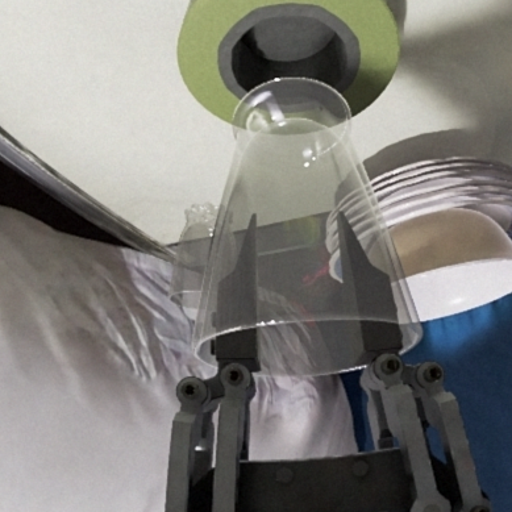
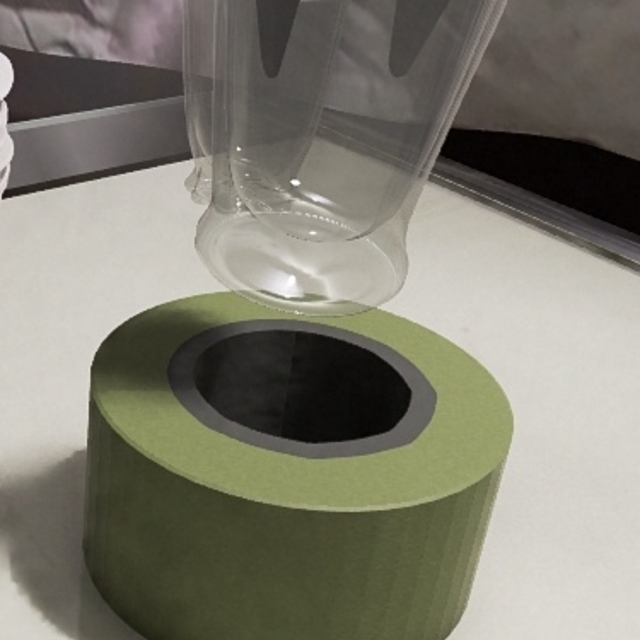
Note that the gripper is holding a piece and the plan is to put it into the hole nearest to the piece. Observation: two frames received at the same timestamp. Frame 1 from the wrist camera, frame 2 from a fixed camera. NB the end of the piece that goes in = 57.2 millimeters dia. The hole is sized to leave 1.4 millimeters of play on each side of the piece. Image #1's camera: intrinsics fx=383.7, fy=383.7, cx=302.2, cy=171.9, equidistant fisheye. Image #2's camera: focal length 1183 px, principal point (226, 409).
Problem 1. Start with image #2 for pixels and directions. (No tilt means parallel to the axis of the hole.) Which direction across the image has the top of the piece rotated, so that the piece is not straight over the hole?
Right

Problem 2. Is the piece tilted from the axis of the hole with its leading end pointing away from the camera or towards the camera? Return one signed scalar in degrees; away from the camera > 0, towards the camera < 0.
+5.6

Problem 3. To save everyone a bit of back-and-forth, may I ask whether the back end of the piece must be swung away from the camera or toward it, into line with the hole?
Away

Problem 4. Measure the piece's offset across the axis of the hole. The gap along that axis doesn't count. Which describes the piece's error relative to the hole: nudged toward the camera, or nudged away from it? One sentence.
It's nudged away from the camera.

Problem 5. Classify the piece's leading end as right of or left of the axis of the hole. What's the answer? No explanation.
Left

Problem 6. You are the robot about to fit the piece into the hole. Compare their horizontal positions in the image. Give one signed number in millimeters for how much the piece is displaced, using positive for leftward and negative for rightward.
+5.5 mm
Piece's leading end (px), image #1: (291, 123)
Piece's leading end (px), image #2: (299, 261)
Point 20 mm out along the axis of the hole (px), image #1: (290, 90)
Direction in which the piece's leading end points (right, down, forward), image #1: [-0.07, -0.76, 0.65]
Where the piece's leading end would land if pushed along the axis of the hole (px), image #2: (285, 361)
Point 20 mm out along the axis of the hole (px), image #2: (312, 317)
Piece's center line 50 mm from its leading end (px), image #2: (336, 83)
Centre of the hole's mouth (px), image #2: (302, 382)
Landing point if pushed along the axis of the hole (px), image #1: (289, 80)
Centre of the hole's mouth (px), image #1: (289, 63)
